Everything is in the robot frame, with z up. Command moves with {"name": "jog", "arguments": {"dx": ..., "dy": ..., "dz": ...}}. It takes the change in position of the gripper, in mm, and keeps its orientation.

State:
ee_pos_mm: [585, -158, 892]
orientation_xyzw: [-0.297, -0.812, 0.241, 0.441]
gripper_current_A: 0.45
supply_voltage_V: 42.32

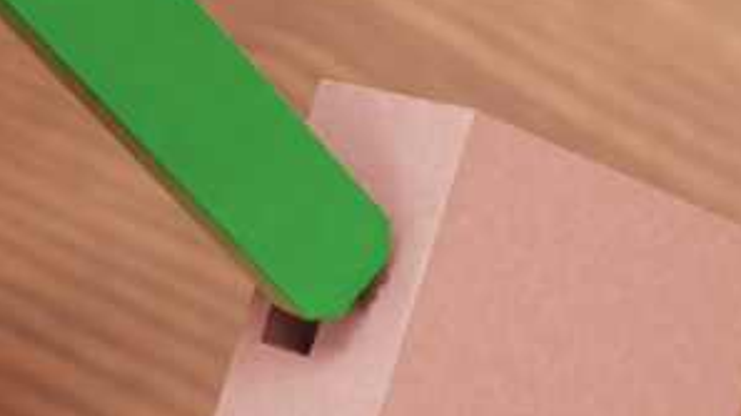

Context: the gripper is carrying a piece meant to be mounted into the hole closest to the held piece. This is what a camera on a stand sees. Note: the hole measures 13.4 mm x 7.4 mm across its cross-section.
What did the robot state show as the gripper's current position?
[585, -158, 892]
